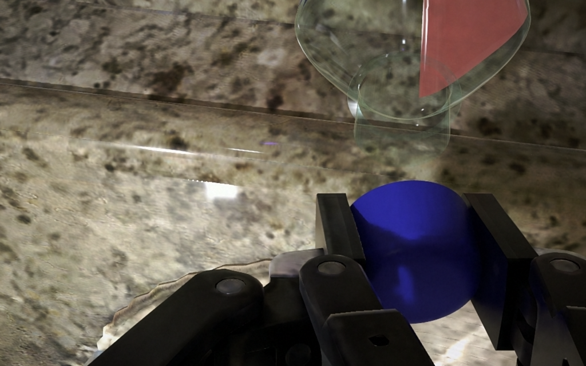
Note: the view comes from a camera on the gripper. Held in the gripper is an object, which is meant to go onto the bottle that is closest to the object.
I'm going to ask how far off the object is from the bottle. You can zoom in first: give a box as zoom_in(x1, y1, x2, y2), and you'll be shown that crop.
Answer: zoom_in(190, 26, 530, 366)
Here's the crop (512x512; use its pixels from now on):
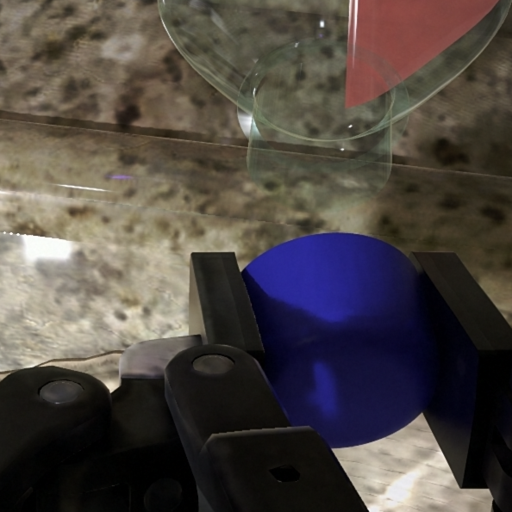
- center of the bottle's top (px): [318, 163]
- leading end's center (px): [322, 300]
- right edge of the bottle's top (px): [392, 167]
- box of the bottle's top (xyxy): [246, 109, 392, 213]
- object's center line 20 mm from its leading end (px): [342, 400]
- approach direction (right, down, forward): [0.15, -0.75, 0.65]
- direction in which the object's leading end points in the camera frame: [-0.03, -0.69, 0.72]
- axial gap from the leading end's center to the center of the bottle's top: 28 mm
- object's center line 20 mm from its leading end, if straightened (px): [317, 406]
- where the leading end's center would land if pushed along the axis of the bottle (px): [329, 177]

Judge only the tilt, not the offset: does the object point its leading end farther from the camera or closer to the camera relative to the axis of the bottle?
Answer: farther

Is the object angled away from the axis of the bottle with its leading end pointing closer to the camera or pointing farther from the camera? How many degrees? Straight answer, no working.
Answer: farther, 4°

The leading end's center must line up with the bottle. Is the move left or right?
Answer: left

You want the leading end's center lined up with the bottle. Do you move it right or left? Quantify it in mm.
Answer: left, 2 mm

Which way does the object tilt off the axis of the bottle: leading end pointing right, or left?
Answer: left

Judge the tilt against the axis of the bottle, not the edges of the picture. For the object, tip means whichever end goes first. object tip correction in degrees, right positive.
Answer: 10

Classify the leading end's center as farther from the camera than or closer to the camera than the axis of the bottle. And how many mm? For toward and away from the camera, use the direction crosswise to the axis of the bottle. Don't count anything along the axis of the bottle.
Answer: farther, 3 mm

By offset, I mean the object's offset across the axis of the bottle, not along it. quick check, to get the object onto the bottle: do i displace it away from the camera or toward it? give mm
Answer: toward the camera, 3 mm
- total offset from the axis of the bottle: 4 mm
